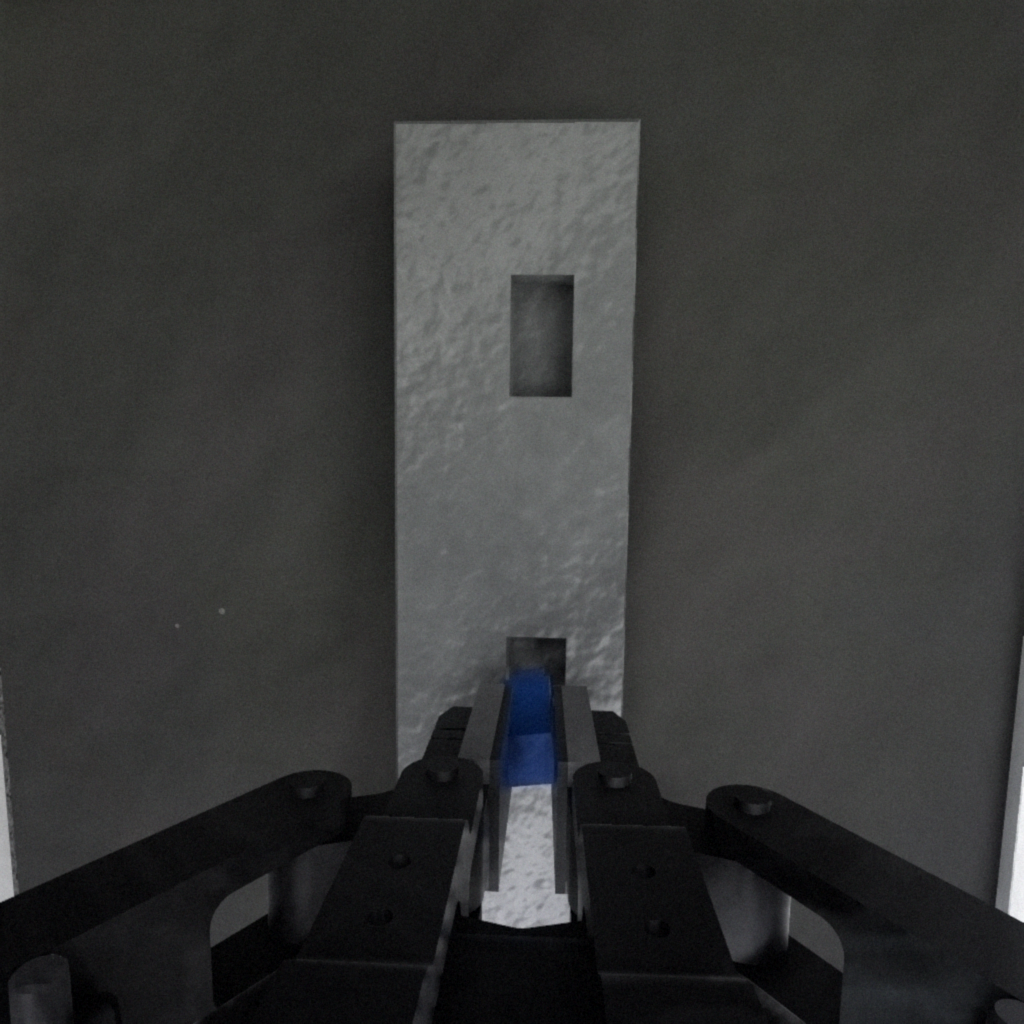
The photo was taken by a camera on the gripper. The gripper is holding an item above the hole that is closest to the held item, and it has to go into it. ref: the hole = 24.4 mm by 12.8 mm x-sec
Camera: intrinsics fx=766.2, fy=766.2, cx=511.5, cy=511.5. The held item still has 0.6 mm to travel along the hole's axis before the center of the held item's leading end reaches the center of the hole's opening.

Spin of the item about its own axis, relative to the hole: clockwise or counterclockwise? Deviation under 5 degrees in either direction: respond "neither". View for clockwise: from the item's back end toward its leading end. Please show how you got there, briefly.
Across its leading end, its midline runs from [518, 711] to [548, 708]
Matched to the hole, that would run from [517, 709] to [548, 710]
So it's rolled about 7° counterclockwise
Answer: counterclockwise
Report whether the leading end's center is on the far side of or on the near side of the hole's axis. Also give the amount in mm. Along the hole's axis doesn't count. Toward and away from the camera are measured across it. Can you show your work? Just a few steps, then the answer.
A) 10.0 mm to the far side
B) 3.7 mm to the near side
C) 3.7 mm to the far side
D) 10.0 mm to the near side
Leading end at [533, 710], hole at [535, 692]
Gap along the axis ≈ 0.6 mm
Pushed straight in, it lands at [533, 709]
Its miss has a component of 16.4 px to the far side
Scale that way ≈ 4.48 px/mm
Offset = 16.4 / 4.48 = 3.7 mm
Answer: C
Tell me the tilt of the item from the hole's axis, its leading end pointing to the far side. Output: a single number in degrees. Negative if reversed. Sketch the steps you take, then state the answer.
If it were straight, the item would be seen about 21° from end-on
It's seen about 20° from end-on
Its back end leans 21 - 20 = 1° to the near side, so its leading end points to the far side
Answer: +1
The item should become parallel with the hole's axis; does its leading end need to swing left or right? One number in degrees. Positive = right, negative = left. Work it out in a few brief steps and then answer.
Leading end at [533, 710]
20 mm back along its center line: [530, 747]
If it were straight, that would be at [529, 748]
The difference has a component of 1.5 px right
At about 5.31 px/mm, that's 1.5 / 5.31 = 0.3 mm
Its back end leans asin(0.3 / 20) = 1° that way, so its leading end points left
Answer: +1
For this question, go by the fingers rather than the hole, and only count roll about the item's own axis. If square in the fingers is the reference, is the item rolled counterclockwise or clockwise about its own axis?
counterclockwise
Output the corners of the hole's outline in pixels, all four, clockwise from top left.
[506, 636], [566, 638], [564, 748], [504, 746]
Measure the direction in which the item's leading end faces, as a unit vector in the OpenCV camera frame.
[0.05, -0.10, 0.99]
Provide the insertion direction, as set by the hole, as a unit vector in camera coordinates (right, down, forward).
[0.06, -0.11, 0.99]
